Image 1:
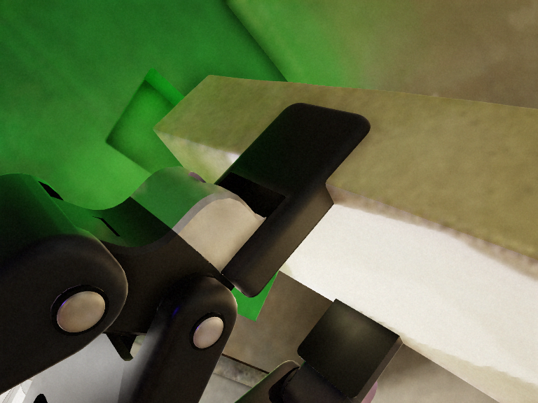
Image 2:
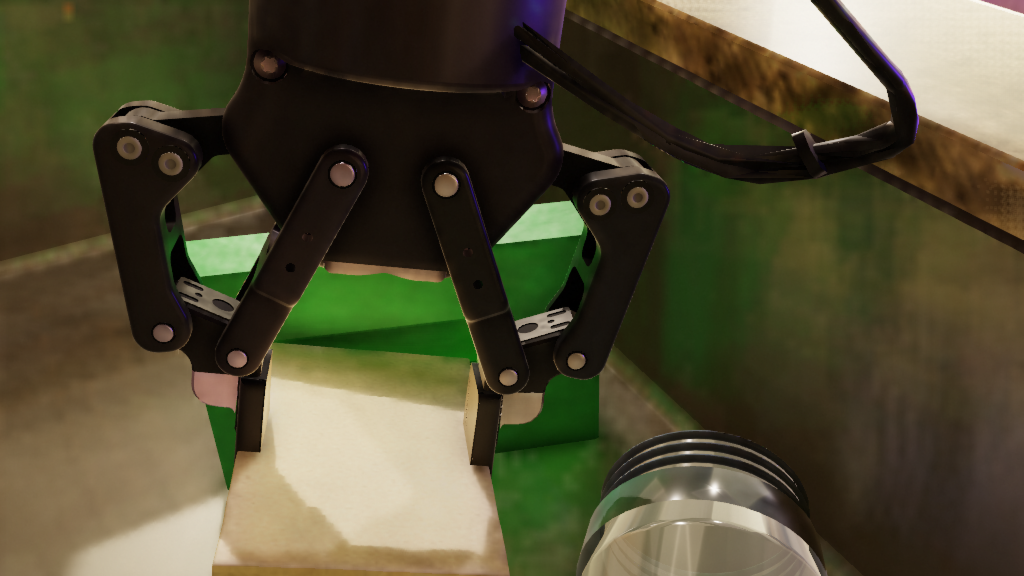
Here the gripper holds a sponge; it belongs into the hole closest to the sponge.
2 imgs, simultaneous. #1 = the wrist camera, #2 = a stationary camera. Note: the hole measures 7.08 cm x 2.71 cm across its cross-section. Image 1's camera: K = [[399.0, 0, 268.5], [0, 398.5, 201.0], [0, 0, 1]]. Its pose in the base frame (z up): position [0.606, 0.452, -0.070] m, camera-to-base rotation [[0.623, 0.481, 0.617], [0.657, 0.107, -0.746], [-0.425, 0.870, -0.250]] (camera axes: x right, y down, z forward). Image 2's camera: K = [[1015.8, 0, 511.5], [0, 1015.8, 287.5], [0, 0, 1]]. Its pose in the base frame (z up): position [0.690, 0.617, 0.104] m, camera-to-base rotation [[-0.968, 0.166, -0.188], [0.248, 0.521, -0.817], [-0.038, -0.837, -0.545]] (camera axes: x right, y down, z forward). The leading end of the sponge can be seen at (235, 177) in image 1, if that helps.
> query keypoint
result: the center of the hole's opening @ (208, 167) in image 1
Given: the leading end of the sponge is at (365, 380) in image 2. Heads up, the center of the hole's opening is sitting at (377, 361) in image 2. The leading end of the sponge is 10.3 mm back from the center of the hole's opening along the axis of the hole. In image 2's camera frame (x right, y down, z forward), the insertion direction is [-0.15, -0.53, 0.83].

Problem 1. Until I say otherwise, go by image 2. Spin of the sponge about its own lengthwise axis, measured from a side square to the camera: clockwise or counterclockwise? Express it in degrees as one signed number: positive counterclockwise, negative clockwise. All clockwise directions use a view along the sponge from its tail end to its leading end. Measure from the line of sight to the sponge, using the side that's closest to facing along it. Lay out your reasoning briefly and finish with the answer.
Across its leading end, its midline runs from (262, 373) to (465, 387)
Square to the camera, that would run from (262, 378) to (465, 381)
So it's rolled about 4° clockwise
=> -4

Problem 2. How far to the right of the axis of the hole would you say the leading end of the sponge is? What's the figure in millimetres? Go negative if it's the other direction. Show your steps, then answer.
Leading end at (365, 380), hole at (377, 361)
Gap along the axis ≈ 10.3 mm
Pushed straight in, it lands at (364, 362)
Its miss has a component of 13.2 px left
Scale that way ≈ 2.94 px/mm
Offset = 13.2 / 2.94 = 4.5 mm
=> -4.5

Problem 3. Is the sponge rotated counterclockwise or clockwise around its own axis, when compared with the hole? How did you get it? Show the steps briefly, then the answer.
Across its leading end, its midline runs from (262, 373) to (465, 387)
Matched to the hole, that would run from (263, 391) to (465, 369)
So it's rolled about 12° clockwise
=> Clockwise

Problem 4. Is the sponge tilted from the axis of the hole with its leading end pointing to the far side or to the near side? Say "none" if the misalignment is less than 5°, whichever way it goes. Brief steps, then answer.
Leading end at (365, 380)
50 mm back along its center line: (362, 464)
If it were straight, that would be at (370, 483)
The difference has a component of 18.7 px to the near side
At about 2.55 px/mm, that's 18.7 / 2.55 = 7.3 mm
Its tail end leans asin(7.3 / 50) = 8° that way, so its leading end points to the far side
=> Far side

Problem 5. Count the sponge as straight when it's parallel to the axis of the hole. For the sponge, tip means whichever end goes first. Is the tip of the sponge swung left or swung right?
It's swung right.

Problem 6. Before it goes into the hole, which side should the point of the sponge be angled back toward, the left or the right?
It should be angled back toward the left.
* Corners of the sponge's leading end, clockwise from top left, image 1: (149, 127), (207, 72), (293, 212), (256, 257)
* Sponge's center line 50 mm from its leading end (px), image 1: (353, 227)
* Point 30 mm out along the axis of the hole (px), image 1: (269, 176)
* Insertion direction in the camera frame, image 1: [-0.71, -0.15, 0.68]
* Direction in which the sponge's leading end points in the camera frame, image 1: [-0.66, -0.29, 0.69]
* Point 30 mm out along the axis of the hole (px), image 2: (381, 417)
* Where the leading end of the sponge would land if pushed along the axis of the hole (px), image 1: (216, 174)
